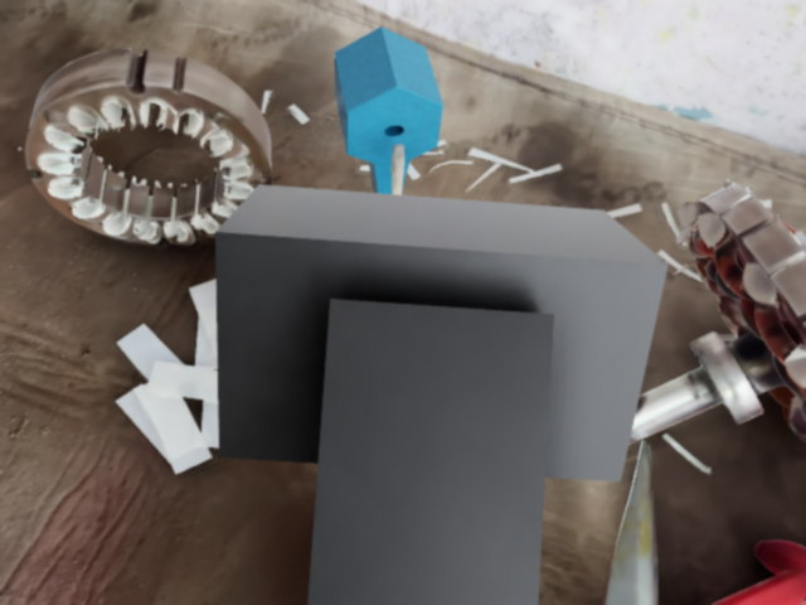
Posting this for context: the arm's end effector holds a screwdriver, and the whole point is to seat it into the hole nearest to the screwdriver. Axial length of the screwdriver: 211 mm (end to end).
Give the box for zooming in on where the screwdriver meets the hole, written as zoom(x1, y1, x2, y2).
zoom(320, 70, 450, 200)
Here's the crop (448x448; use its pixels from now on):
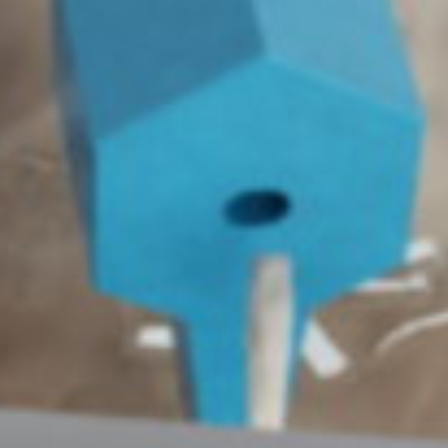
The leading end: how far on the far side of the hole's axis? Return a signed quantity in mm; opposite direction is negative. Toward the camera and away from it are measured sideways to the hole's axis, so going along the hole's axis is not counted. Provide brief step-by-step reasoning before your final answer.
Leading end at (272, 255), hole at (256, 208)
Gap along the axis ≈ 9.6 mm
Pushed straight in, it lands at (257, 193)
Its miss has a component of 14.0 px towards the camera
Scale that way ≈ 6.72 px/mm
Offset = 14.0 / 6.72 = 2.1 mm
Final answer: -2.1
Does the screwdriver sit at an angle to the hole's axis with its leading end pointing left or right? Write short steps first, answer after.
Leading end at (272, 255)
10 mm back along its center line: (269, 325)
If it were straight, that would be at (289, 322)
The difference has a component of 19.8 px left
At about 9.51 px/mm, that's 19.8 / 9.51 = 2.1 mm
Its rear end leans asin(2.1 / 10) = 12° that way, so its leading end points right
Final answer: Right
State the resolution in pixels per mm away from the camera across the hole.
6.7
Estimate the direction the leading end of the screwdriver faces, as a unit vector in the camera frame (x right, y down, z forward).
[0.03, -0.85, 0.52]
